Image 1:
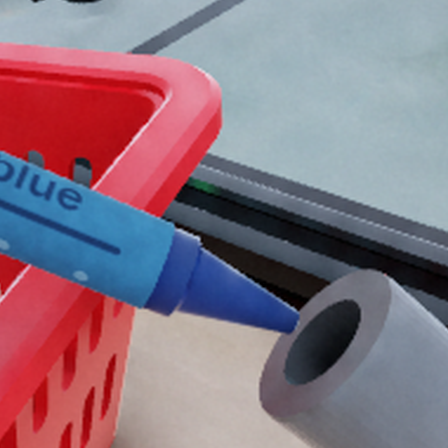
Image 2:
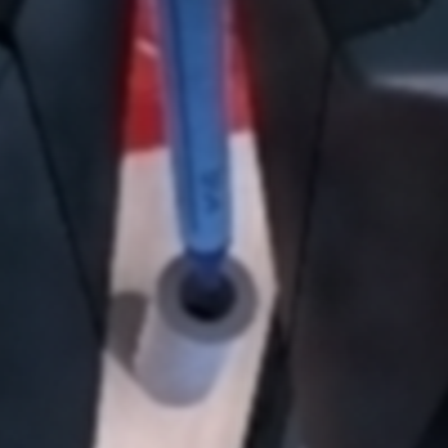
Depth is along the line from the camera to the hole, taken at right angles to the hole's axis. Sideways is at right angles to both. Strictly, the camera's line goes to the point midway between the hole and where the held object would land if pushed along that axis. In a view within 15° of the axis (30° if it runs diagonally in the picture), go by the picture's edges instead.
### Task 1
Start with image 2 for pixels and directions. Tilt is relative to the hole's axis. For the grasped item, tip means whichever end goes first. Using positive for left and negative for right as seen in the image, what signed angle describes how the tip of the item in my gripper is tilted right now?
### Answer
-15.3°
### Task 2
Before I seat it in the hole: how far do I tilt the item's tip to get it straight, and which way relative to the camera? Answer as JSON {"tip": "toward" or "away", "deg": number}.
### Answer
{"tip": "away", "deg": 8.4}
